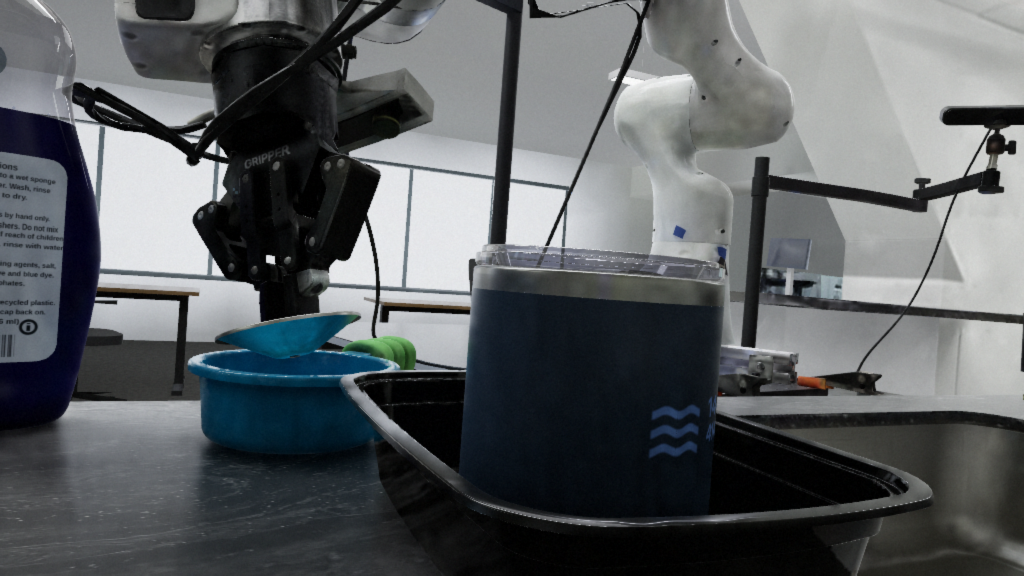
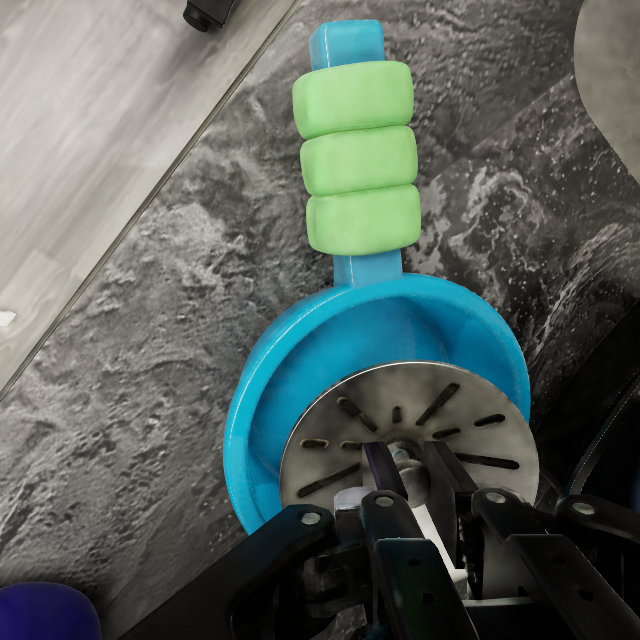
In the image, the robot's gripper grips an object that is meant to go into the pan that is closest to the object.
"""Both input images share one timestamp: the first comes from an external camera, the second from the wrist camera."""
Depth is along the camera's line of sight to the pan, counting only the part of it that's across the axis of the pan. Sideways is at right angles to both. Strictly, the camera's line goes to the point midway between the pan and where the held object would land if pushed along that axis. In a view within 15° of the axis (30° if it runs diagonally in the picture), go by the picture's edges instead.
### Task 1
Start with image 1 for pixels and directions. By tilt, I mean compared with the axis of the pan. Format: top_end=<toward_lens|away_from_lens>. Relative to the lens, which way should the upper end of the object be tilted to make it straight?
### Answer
top_end=toward_lens
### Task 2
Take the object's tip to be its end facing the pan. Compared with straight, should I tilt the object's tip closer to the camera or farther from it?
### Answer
Farther from the camera.
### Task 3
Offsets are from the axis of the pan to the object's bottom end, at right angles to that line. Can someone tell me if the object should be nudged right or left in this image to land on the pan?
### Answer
It should be nudged right.
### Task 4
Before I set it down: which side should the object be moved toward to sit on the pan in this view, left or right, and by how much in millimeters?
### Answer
Right, 2 millimeters
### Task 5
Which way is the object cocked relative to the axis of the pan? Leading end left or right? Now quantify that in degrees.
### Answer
Right, 13°
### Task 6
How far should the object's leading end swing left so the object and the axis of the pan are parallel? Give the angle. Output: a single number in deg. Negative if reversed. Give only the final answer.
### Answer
+13
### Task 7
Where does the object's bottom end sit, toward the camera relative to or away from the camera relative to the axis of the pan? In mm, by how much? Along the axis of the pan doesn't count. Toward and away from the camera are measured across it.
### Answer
Toward, 4 mm
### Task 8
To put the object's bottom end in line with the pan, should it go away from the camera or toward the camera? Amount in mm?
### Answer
Away, 4 mm
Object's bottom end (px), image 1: (295, 357)
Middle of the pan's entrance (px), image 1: (299, 361)
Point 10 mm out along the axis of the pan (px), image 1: (300, 344)
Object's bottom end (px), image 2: (399, 454)
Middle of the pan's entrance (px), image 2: (394, 440)
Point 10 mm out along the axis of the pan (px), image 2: (407, 454)
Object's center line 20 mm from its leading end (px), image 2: (409, 487)
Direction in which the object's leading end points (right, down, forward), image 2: [-0.01, -0.25, 0.97]
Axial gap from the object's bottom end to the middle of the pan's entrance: 3 mm
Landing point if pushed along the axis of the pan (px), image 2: (395, 451)
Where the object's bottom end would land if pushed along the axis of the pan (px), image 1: (294, 361)
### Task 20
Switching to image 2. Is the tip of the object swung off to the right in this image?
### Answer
Yes.
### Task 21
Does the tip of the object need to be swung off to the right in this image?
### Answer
No.
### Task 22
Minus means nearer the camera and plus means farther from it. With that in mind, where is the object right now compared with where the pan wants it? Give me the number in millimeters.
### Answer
+4 mm
